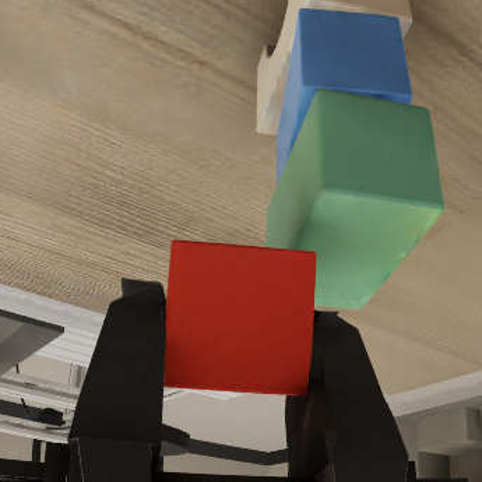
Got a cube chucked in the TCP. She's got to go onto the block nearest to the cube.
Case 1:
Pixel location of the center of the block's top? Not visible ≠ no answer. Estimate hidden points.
[345, 262]
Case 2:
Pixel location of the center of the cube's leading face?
[236, 258]
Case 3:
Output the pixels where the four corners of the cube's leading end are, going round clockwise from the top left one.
[171, 238], [316, 251], [288, 274], [168, 264]
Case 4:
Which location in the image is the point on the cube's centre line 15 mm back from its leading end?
[232, 324]
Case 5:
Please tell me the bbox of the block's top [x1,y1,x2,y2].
[263, 192, 449, 312]
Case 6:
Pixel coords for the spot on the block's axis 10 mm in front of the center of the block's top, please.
[346, 299]
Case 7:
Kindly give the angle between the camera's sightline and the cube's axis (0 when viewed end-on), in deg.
79°
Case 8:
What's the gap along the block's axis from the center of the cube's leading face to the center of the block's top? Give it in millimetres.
6 mm
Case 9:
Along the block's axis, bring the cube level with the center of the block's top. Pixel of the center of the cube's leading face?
[237, 234]
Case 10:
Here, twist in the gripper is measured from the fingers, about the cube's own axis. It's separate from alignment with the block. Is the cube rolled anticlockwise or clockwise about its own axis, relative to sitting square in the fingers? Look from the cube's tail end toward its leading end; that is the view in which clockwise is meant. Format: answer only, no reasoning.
anticlockwise
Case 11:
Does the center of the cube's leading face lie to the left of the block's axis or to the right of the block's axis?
left
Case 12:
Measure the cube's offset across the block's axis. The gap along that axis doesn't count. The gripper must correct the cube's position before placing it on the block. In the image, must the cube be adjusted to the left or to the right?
To the right
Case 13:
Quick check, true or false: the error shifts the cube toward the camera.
True
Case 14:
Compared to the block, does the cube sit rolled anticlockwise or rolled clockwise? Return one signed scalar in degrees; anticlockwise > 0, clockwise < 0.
2
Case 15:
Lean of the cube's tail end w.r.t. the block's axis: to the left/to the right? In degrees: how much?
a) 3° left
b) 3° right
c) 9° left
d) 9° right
a
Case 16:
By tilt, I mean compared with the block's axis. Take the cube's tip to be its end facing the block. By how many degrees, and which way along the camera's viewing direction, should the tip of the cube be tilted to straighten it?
16° away from the camera
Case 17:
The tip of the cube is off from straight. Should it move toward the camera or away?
away
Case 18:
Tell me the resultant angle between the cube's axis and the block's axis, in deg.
16°
